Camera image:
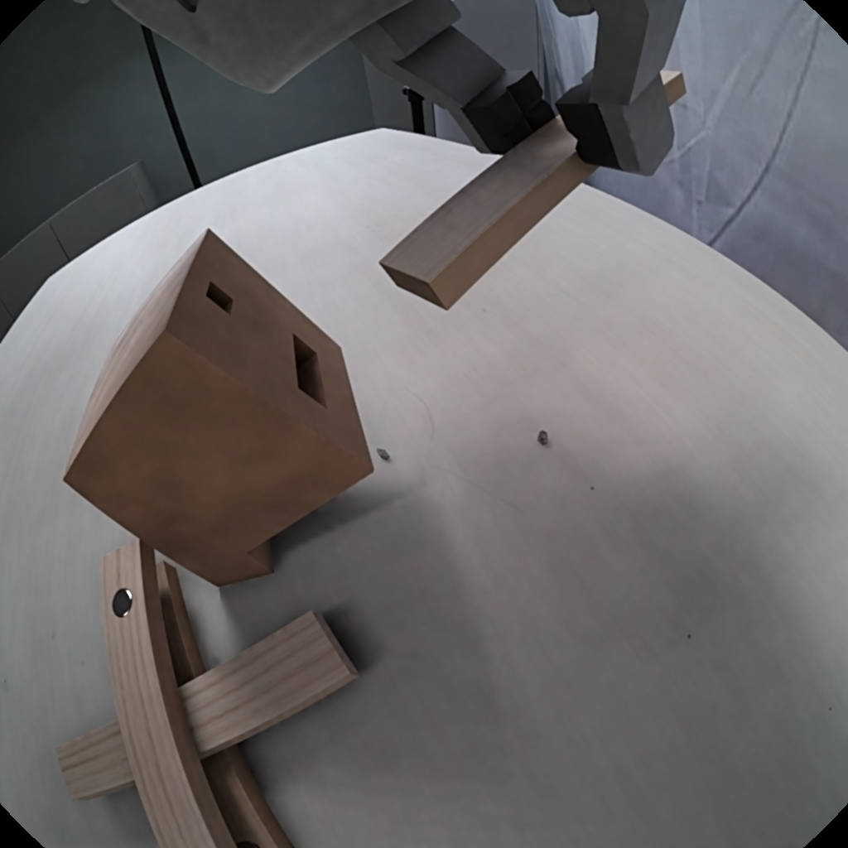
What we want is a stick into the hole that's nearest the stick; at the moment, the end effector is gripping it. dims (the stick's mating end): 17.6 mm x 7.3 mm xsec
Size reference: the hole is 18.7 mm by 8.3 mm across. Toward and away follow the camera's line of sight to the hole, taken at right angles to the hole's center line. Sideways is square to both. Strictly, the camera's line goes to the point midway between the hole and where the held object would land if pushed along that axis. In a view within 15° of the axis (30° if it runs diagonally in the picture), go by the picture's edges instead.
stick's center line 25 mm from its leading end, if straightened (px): [522, 211]
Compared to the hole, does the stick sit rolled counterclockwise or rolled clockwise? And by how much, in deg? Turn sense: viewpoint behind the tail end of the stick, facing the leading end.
0°
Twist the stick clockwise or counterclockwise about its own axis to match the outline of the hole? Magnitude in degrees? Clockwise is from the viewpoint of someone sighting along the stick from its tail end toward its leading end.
0°
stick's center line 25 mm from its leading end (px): [497, 204]
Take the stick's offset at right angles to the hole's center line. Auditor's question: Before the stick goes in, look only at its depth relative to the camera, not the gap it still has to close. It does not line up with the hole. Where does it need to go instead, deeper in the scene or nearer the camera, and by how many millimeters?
Deeper in the scene, 3.8 mm
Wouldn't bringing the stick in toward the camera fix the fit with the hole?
No
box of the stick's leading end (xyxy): [377, 262, 447, 311]
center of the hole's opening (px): [308, 368]
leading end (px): [410, 284]
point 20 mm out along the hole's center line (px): [385, 310]
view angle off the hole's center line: 68°
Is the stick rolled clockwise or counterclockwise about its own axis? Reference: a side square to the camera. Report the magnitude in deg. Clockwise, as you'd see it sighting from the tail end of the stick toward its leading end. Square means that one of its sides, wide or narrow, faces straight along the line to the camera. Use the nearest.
33° counterclockwise
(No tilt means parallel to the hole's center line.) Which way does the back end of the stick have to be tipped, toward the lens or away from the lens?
Toward the lens
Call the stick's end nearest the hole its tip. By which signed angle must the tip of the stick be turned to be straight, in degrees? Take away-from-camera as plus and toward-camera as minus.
+16°
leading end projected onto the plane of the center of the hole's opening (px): [299, 369]
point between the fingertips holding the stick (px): [573, 150]
